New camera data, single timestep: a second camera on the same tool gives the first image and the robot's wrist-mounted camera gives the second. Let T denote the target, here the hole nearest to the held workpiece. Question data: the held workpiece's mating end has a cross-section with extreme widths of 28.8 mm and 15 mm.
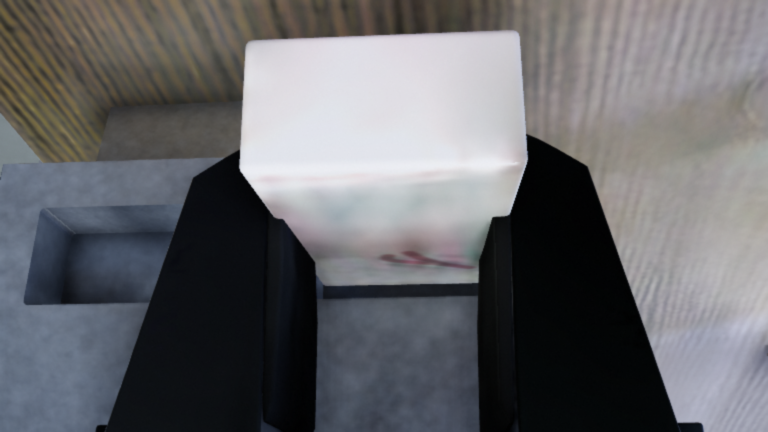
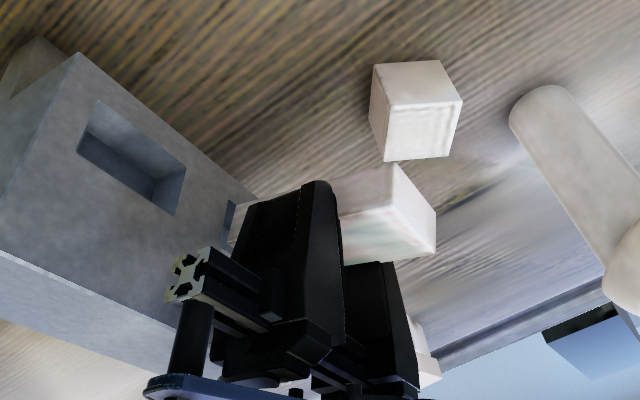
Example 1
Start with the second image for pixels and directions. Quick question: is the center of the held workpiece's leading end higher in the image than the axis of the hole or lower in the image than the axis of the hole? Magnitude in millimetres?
0 mm
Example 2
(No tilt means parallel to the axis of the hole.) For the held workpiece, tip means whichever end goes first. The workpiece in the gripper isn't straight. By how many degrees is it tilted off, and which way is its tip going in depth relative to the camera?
4.2°, tip away from the camera
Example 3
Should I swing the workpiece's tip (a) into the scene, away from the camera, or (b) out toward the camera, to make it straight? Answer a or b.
b
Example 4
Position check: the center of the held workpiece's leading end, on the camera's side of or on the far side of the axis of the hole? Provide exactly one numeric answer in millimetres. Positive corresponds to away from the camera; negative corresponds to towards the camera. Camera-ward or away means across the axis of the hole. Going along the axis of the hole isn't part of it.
0
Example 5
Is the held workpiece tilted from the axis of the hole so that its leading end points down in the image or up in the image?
up
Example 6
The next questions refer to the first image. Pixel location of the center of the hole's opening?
(405, 246)
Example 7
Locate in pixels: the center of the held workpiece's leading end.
(404, 243)
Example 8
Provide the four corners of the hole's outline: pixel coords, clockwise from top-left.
(315, 200), (494, 195), (500, 295), (312, 299)
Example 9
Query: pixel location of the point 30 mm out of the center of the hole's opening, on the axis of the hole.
(398, 172)
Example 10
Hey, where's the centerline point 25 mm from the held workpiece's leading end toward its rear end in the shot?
(397, 200)
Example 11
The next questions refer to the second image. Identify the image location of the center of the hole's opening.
(255, 244)
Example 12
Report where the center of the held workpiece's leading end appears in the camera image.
(258, 243)
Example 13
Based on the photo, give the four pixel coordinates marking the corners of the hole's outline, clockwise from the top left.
(228, 198), (285, 242), (281, 287), (219, 246)
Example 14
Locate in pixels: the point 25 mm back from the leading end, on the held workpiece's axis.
(317, 230)
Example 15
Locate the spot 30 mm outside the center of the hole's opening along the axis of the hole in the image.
(328, 220)
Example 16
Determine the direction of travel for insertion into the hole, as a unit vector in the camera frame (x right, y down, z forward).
[-0.84, 0.29, 0.46]
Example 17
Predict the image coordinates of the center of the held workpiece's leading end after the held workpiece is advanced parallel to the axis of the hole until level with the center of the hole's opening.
(255, 244)
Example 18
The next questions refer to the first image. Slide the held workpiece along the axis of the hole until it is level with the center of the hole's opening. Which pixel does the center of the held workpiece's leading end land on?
(404, 246)
